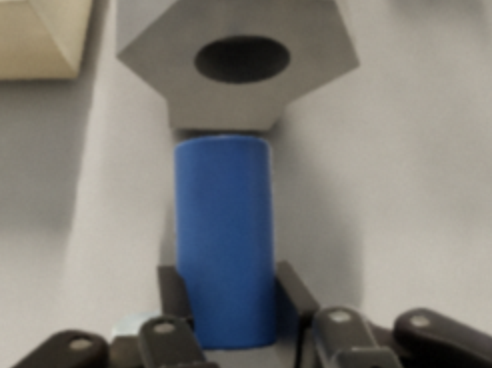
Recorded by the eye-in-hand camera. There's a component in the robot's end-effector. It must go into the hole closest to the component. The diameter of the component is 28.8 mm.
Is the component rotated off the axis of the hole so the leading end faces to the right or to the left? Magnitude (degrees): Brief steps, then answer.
Leading end at (221, 146)
50 mm back along its center line: (226, 318)
If it were straight, that would be at (226, 318)
The difference has a component of 0.1 px to the left
At about 3.58 px/mm, that's 0.1 / 3.58 = 0.0 mm
Its rear end leans asin(0.0 / 50) = 0° that way
Final answer: 0 degrees
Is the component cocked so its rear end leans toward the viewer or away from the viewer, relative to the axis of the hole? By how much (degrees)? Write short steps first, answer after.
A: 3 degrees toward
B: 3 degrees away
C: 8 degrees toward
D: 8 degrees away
If it were straight, the component would be seen about 69° from end-on
It's seen about 77° from end-on
Its rear end leans 77 - 69 = 8° away from the viewer, so its leading end points toward the viewer
Final answer: D
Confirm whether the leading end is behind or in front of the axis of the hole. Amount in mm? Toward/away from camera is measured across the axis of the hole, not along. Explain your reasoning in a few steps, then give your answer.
Leading end at (221, 146), hole at (242, 61)
Gap along the axis ≈ 29.3 mm
Pushed straight in, it lands at (217, 59)
Its miss has a component of 3.1 px toward the viewer
Scale that way ≈ 1.58 px/mm
Offset = 3.1 / 1.58 = 2.0 mm
Final answer: in front, 2.0 mm
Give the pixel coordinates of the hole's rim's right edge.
(290, 58)
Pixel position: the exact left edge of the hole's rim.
(194, 64)
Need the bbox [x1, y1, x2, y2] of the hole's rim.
[194, 35, 290, 83]
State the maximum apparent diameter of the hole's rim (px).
96 px
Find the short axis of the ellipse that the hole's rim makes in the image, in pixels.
48 px
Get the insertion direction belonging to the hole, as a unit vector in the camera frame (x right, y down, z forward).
[0.02, -0.95, 0.31]
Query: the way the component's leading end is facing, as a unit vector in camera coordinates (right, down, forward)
[-0.01, -0.99, 0.16]
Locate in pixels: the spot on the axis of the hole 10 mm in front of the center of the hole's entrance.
(244, 89)
